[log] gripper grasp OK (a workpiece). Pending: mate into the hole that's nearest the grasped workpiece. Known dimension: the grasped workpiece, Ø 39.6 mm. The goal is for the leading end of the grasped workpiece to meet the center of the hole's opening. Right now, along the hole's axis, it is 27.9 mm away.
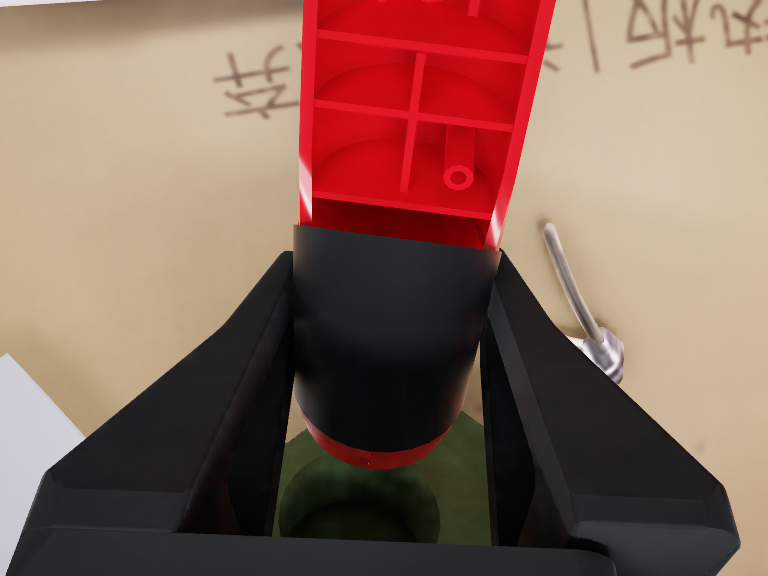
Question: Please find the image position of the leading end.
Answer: (376, 406)
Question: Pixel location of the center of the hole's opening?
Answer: (360, 515)
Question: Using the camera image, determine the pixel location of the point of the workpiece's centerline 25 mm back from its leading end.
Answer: (385, 334)
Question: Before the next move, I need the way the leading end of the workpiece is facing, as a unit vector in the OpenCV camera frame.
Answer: [-0.09, 0.73, 0.68]
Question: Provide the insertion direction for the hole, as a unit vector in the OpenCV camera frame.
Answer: [-0.10, 0.72, 0.69]
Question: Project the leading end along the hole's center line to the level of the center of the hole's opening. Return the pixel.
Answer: (366, 471)
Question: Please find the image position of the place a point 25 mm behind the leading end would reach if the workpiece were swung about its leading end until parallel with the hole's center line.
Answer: (386, 335)
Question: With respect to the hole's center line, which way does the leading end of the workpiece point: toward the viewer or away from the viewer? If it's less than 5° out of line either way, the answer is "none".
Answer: none
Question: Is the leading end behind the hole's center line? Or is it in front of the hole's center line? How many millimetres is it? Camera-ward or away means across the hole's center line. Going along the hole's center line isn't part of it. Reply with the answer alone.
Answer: 13.1 mm behind
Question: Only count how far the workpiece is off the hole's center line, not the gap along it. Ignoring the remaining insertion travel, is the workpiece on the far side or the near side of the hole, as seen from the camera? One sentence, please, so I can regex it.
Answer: It is on the far side.
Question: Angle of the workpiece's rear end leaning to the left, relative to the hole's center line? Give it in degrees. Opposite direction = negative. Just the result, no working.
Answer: 0.7
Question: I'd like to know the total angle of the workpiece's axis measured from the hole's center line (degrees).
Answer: 0.9
